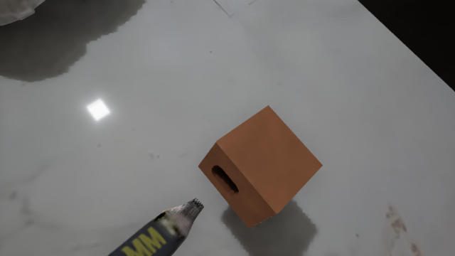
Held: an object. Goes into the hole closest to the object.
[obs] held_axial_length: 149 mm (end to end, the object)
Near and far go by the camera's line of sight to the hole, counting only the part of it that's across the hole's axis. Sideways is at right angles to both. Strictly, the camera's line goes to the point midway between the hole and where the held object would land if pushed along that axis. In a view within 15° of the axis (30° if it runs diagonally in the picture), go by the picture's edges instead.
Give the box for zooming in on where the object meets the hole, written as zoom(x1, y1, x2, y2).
zoom(130, 116, 270, 256)
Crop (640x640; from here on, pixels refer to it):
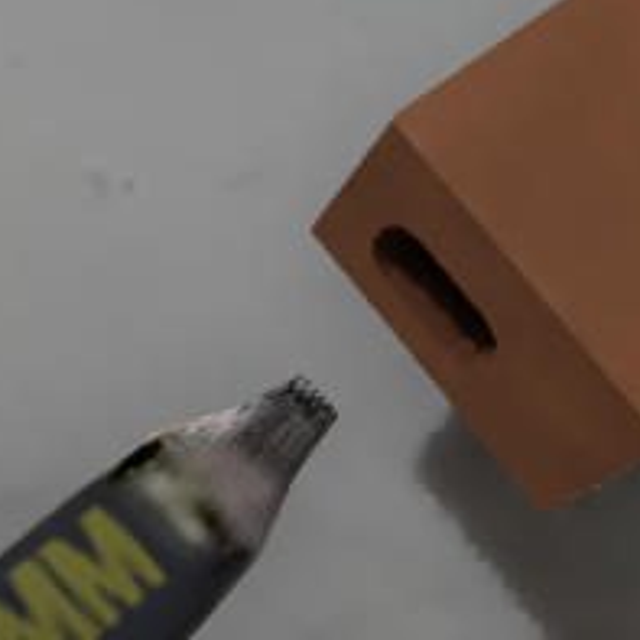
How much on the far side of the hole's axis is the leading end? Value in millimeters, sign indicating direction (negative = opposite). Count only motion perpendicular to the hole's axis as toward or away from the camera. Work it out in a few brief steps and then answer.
Leading end at (319, 395), hole at (432, 297)
Gap along the axis ≈ 14.0 mm
Pushed straight in, it lands at (436, 299)
Its miss has a component of 1.3 px to the near side
Scale that way ≈ 5.75 px/mm
Offset = 1.3 / 5.75 = 0.2 mm
=> -0.2
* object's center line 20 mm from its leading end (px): (121, 566)
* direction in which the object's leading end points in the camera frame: [0.67, -0.49, 0.56]
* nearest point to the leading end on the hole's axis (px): (316, 393)
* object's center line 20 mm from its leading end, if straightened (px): (119, 559)
